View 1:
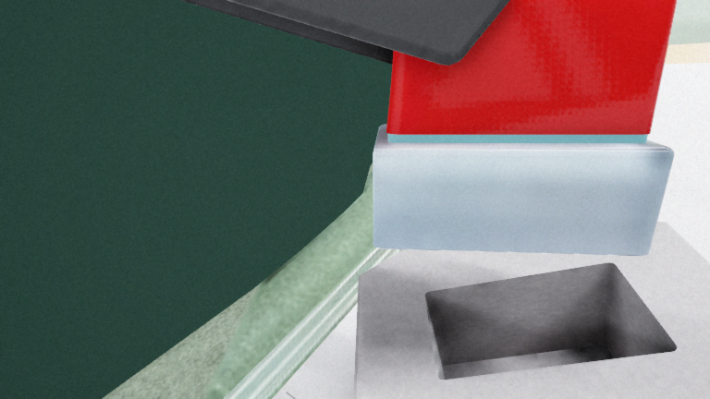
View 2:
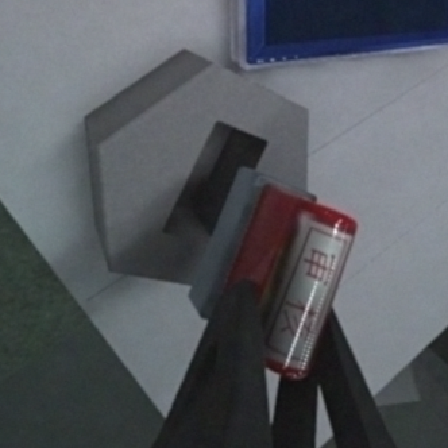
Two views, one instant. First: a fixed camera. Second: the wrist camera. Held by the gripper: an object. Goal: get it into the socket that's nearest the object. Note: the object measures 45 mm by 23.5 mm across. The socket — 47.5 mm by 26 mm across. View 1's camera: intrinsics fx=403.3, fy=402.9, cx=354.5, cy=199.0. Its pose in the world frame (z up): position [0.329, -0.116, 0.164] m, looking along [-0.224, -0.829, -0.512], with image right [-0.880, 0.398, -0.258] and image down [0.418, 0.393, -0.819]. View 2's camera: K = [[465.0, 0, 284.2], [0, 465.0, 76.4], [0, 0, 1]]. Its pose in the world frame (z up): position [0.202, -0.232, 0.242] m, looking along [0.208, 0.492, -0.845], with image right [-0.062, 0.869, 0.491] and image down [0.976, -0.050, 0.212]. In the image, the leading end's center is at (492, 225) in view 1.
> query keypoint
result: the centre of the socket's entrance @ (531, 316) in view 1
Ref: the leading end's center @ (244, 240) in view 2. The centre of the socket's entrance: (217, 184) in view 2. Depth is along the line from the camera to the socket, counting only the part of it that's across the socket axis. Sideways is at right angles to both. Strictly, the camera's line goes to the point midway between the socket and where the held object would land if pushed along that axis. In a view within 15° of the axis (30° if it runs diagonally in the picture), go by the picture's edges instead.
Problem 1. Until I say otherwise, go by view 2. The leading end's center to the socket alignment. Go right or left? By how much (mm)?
Right, 5 mm
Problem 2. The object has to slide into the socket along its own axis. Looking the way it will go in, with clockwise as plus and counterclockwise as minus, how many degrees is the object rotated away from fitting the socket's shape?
+1.7°
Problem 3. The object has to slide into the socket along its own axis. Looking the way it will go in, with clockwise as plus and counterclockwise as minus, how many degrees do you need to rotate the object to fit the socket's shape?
-1.7°
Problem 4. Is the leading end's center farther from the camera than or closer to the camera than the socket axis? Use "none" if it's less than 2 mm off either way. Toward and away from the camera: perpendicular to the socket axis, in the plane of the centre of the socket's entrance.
Farther
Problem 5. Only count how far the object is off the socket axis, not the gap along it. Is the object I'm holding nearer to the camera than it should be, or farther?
It's farther than it should be.
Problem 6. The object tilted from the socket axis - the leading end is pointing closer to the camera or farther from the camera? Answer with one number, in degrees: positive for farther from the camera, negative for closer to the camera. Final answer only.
17.4
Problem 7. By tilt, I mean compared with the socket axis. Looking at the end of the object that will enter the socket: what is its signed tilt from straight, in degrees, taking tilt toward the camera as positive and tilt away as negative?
-17.4°
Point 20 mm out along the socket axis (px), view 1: (528, 252)
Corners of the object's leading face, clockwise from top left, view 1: (378, 202), (587, 205), (652, 257), (372, 249)
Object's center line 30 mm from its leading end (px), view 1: (509, 61)
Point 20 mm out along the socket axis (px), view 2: (237, 207)
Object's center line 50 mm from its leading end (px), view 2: (310, 288)
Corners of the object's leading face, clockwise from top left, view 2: (240, 165), (296, 189), (249, 316), (186, 297)
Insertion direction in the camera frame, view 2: [-0.49, -0.21, 0.85]
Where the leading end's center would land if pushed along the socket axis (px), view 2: (213, 201)
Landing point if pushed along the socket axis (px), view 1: (503, 327)
